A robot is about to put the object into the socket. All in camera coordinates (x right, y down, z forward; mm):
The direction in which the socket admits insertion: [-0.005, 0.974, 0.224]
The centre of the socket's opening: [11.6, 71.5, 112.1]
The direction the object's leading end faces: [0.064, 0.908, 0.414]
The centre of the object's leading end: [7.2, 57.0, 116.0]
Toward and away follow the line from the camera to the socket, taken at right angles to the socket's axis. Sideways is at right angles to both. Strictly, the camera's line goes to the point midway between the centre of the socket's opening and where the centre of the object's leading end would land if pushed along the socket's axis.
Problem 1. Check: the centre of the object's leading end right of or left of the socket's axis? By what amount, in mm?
Left, 5.2 mm

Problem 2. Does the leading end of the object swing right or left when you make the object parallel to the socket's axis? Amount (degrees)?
Left, 3 degrees

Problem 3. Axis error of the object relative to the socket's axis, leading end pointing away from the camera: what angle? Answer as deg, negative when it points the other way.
12

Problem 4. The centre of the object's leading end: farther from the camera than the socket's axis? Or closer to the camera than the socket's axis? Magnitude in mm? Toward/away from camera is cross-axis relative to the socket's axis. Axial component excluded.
Farther, 6.7 mm
